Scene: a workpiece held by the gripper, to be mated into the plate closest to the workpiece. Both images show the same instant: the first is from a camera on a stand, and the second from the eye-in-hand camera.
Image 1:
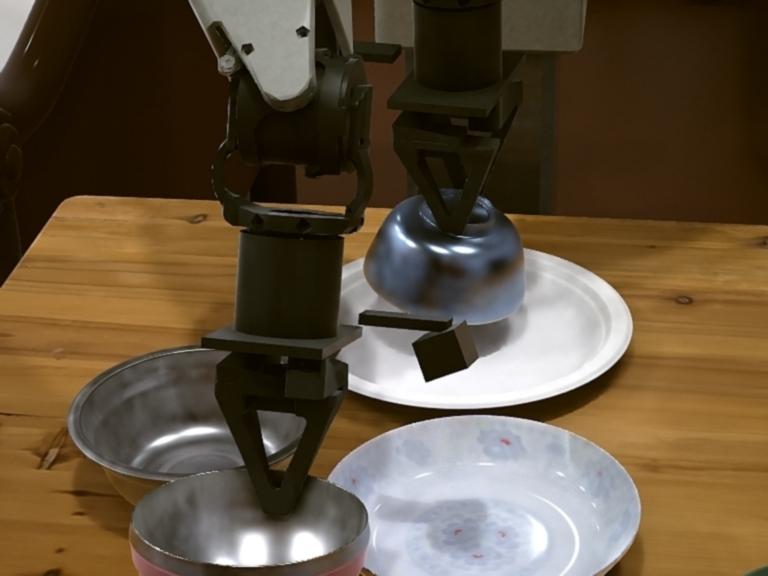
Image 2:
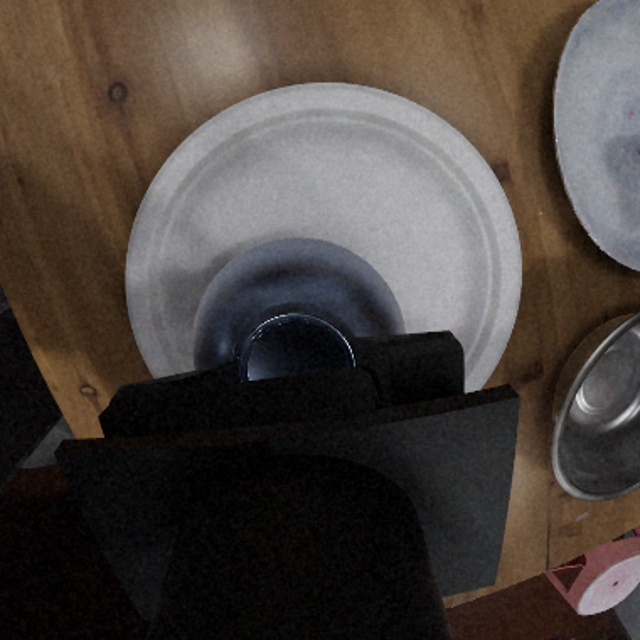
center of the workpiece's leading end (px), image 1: (443, 280)
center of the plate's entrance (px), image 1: (460, 318)
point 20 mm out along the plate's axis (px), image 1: (460, 293)
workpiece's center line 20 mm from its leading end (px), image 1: (449, 256)
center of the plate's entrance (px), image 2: (330, 297)
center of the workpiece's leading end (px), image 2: (299, 344)
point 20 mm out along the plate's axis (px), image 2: (333, 308)
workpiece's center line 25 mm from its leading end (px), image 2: (298, 354)
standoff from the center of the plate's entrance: 17 mm
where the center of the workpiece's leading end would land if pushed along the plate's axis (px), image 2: (298, 332)
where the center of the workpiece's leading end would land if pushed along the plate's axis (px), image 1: (444, 301)
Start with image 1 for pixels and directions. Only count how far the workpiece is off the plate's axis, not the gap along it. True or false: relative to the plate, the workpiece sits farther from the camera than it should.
True
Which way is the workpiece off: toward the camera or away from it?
Away from the camera, 25 mm.
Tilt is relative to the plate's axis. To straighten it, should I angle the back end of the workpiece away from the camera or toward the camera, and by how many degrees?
Away from the camera, 3 degrees
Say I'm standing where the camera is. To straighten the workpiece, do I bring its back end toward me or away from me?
Away
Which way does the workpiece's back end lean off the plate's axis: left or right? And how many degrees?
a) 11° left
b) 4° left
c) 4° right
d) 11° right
d
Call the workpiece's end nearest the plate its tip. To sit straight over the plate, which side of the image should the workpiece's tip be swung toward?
Right
